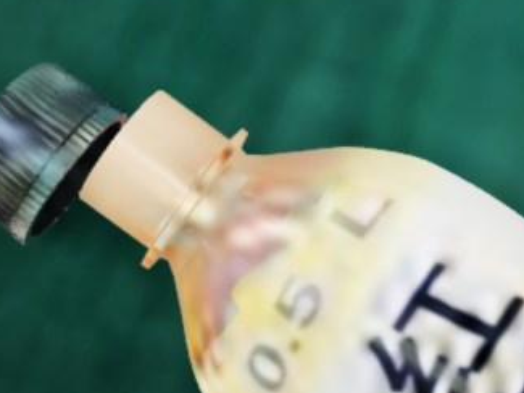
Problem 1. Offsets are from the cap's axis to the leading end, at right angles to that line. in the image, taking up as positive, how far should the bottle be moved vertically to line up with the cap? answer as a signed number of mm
-10 mm
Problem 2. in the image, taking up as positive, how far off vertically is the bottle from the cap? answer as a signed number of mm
+10 mm
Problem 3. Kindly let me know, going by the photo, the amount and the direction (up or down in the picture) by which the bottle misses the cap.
Up, 10 mm
